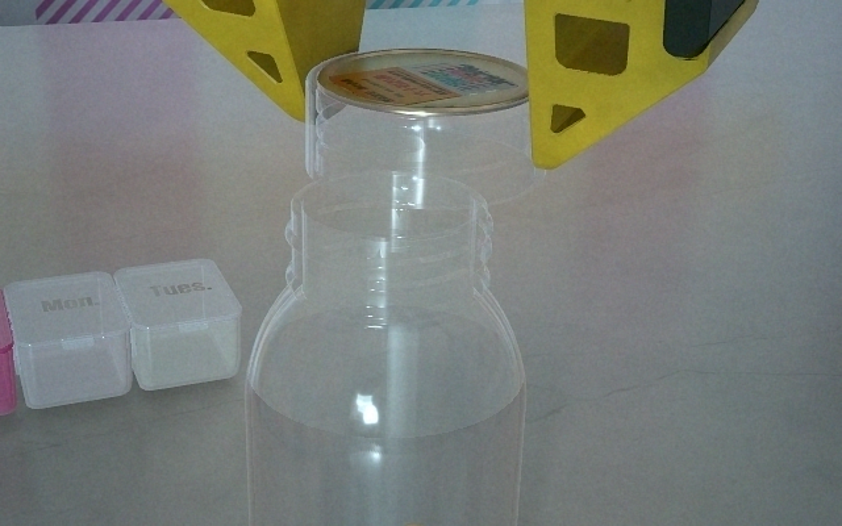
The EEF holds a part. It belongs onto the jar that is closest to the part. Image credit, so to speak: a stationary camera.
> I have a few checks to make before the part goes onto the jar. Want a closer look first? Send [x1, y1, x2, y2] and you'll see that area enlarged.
[110, 0, 590, 480]
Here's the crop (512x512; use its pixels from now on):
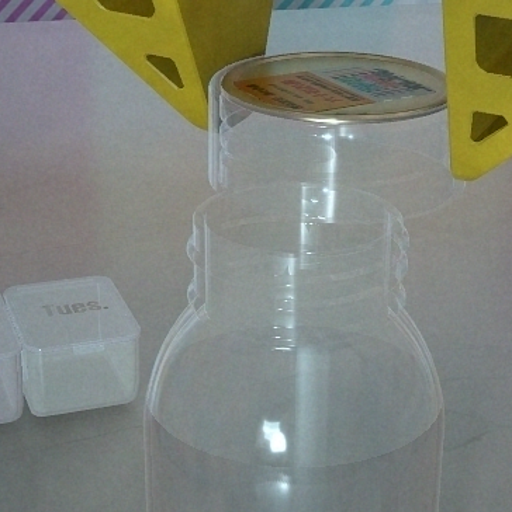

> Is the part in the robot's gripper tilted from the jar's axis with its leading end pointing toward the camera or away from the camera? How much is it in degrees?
0°

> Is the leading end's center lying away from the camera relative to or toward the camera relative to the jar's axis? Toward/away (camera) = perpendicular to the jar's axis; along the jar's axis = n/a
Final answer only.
toward

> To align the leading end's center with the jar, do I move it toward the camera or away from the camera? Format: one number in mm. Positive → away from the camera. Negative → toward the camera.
5

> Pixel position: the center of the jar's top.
[298, 215]

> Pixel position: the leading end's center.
[336, 178]

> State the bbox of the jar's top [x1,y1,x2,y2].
[192, 180, 403, 256]

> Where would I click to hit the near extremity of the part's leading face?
[337, 225]

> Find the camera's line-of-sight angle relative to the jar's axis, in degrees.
69°

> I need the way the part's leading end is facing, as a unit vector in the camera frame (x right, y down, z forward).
[-0.03, 0.91, 0.41]

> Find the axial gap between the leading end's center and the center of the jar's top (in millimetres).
8 mm

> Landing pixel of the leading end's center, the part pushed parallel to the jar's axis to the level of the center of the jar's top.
[335, 229]
